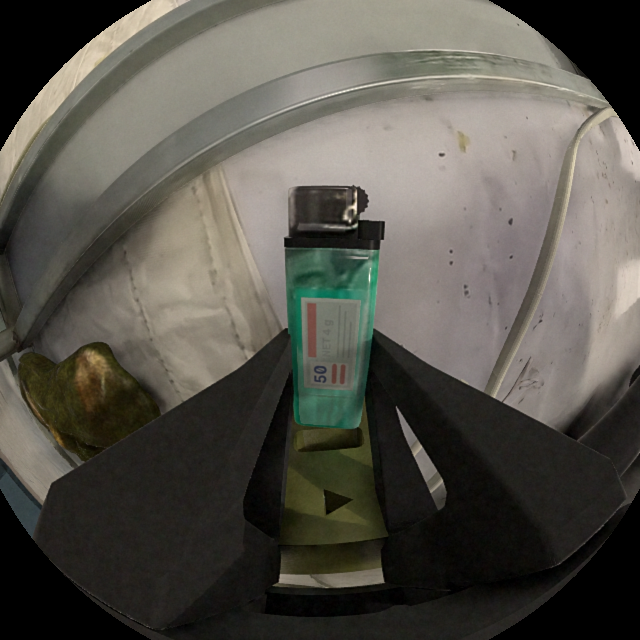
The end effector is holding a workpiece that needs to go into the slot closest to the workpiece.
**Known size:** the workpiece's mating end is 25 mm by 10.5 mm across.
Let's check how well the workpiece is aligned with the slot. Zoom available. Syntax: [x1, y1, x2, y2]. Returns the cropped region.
[90, 160, 460, 530]
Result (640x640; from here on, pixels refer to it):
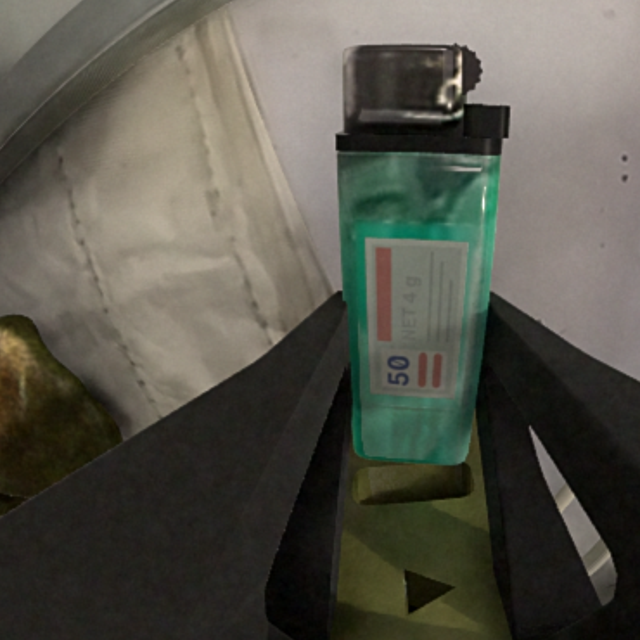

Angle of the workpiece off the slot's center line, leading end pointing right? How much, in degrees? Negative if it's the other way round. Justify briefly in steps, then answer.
Leading end at (411, 447)
50 mm back along its center line: (417, 230)
If it were straight, that would be at (394, 223)
The difference has a component of 21.6 px right
At about 5.93 px/mm, that's 21.6 / 5.93 = 3.6 mm
Its back end leans asin(3.6 / 50) = 4° that way, so its leading end points left
So: -4

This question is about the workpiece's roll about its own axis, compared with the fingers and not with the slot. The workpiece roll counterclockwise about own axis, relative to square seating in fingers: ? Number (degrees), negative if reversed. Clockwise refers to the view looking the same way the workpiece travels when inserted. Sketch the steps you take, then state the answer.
Across its leading end, its midline runs from (356, 442) to (466, 450)
Square in the fingers, that would run from (355, 446) to (466, 445)
So it's rolled about 7° clockwise
So: -7

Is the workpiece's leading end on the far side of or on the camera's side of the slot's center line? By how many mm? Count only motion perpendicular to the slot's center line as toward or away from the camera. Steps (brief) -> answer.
Leading end at (411, 447), slot at (412, 482)
Gap along the axis ≈ 4.8 mm
Pushed straight in, it lands at (412, 462)
Its miss has a component of 20.2 px away from the camera
Scale that way ≈ 3.06 px/mm
Offset = 20.2 / 3.06 = 6.6 mm
So: Far side, 6.6 mm

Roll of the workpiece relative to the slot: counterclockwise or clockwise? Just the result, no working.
Clockwise

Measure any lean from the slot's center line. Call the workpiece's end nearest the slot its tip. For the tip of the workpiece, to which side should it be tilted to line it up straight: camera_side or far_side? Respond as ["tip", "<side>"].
["tip", "camera_side"]

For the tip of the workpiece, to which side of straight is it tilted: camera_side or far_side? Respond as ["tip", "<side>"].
["tip", "far_side"]
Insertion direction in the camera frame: [0.07, 0.94, 0.32]
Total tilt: 7°
